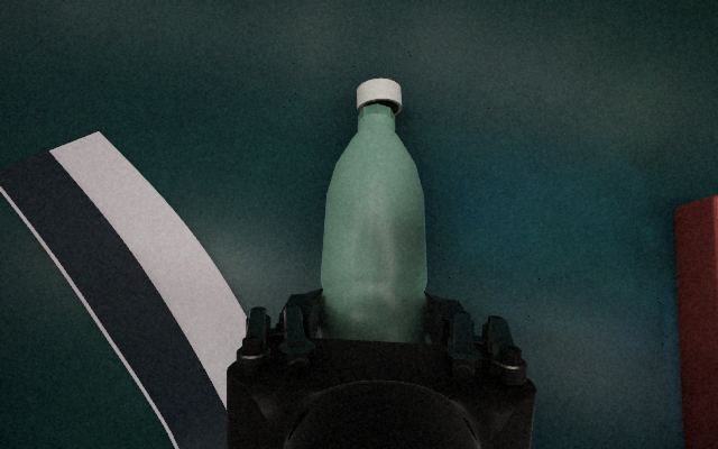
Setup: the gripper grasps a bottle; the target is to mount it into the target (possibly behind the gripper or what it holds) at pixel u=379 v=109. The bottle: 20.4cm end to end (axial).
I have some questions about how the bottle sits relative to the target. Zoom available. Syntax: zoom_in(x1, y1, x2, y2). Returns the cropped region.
zoom_in(290, 60, 450, 220)
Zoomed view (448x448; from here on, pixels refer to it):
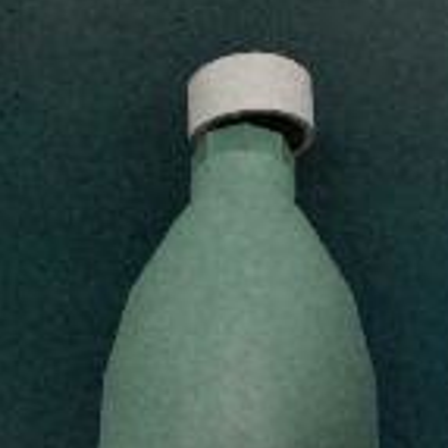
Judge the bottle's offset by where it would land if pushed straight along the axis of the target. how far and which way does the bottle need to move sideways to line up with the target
2.3 mm right
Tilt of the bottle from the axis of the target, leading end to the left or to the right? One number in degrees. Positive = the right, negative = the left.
3
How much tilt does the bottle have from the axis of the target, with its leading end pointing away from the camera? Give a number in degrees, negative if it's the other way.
13
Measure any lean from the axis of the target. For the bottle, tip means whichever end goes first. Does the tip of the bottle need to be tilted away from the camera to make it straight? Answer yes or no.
no
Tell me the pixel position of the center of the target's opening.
[252, 139]
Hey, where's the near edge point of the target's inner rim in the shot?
[250, 112]
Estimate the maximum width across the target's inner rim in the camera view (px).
108 px
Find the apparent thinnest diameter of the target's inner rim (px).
50 px
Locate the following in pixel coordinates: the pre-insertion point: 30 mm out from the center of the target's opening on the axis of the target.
[257, 255]
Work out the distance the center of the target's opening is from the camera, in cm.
28.9 cm
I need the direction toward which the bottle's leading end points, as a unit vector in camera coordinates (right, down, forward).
[0.03, -0.91, 0.41]
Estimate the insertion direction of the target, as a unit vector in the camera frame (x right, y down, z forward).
[-0.04, -0.98, 0.19]
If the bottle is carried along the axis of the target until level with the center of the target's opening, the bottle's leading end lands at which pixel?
[242, 141]
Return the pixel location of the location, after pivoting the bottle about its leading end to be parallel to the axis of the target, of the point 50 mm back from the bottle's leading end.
[252, 354]
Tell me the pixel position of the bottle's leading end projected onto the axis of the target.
[252, 155]
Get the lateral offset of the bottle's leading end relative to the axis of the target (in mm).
2.5 mm
